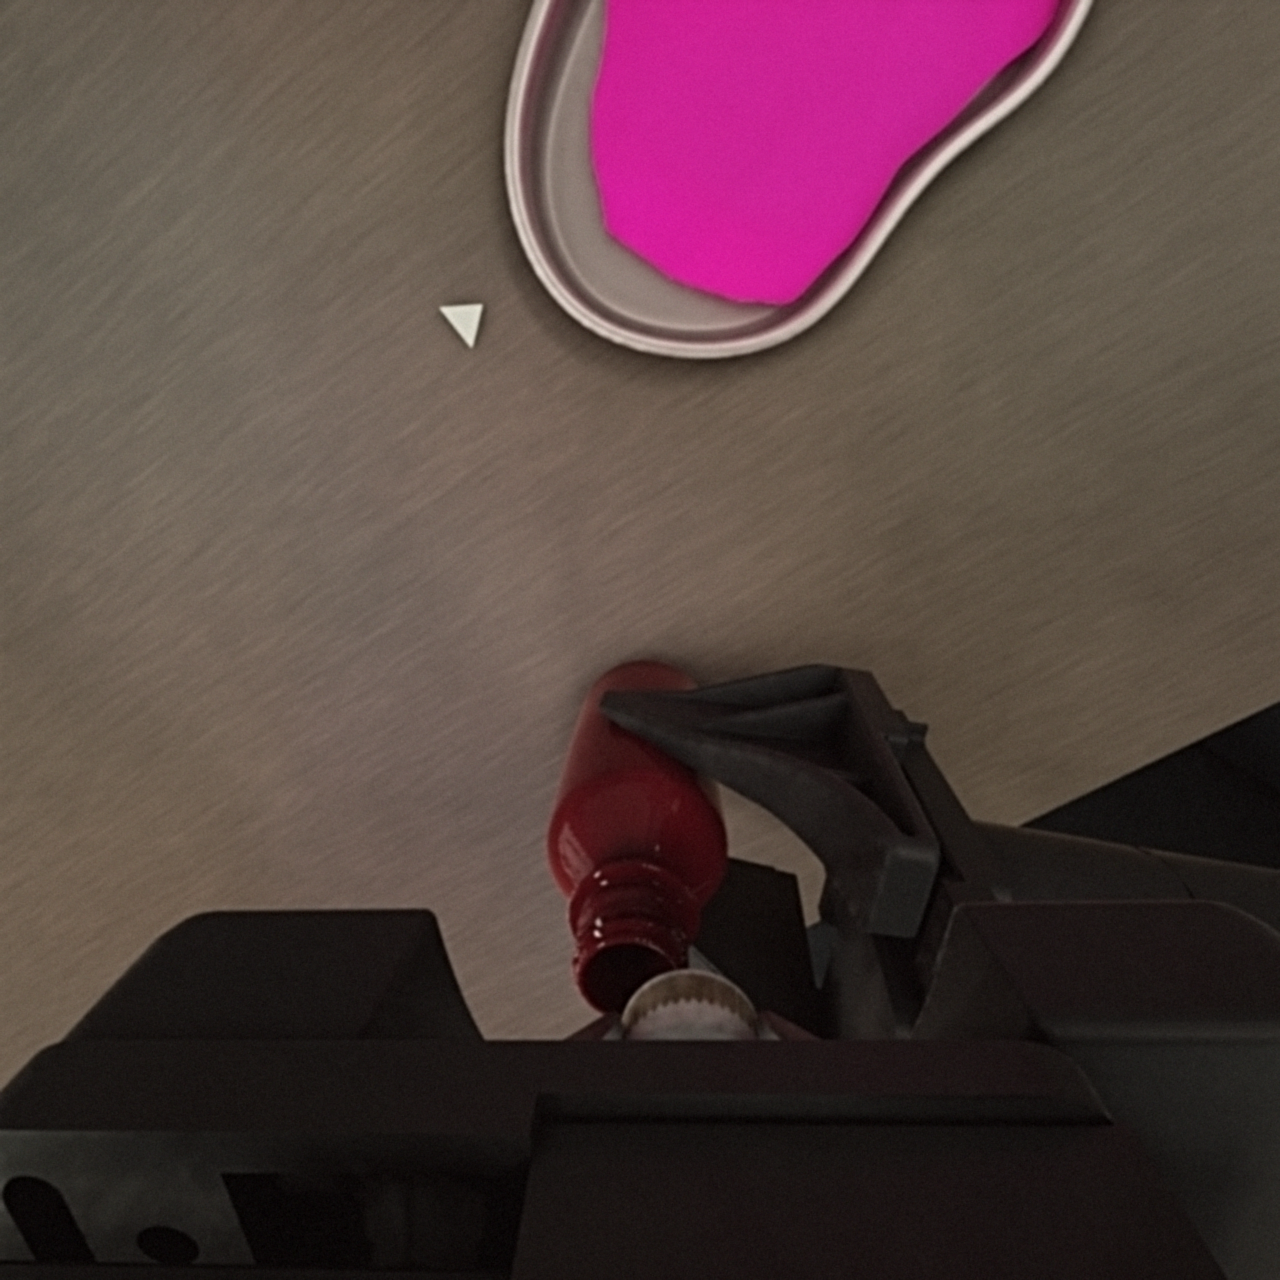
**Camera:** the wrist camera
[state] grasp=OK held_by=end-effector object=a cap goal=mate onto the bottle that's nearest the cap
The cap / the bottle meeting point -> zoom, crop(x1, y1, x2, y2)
crop(480, 840, 820, 1180)
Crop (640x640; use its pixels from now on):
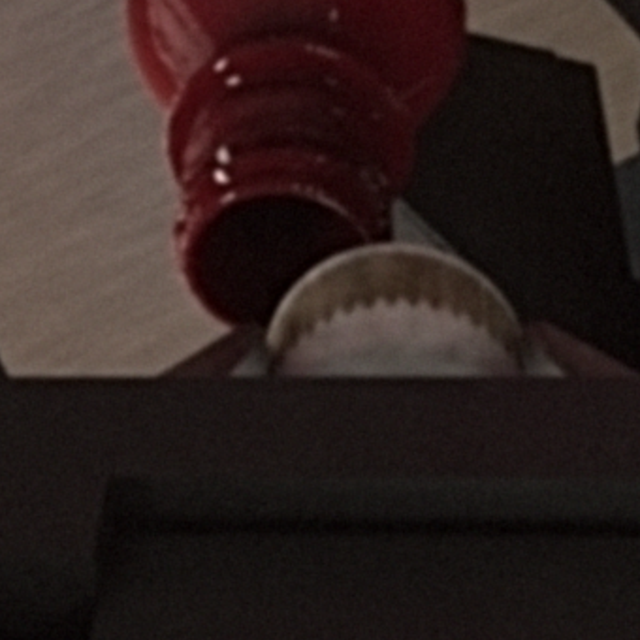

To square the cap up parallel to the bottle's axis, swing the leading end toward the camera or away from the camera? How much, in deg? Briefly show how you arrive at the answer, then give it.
Leading end at [394, 363]
10 mm back along its center line: [399, 427]
If it were straight, that would be at [398, 443]
The difference has a component of 14.2 px toward the camera
At about 6.8 px/mm, that's 14.2 / 6.8 = 2.1 mm
Its rear end leans asin(2.1 / 10) = 12° that way, so its leading end points away from the camera
=> Toward, 12°

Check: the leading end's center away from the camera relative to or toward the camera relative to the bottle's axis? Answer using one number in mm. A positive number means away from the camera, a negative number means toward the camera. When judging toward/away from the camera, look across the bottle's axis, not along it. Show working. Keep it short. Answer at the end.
Leading end at [394, 363], bottle at [282, 265]
Gap along the axis ≈ 6.8 mm
Pushed straight on, it lands at [392, 314]
Its miss has a component of 46.2 px away from the camera
Scale that way ≈ 6.44 px/mm
Offset = 46.2 / 6.44 = 7.2 mm
=> 7.2
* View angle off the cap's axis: 37°
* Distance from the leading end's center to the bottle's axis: 15.2 mm
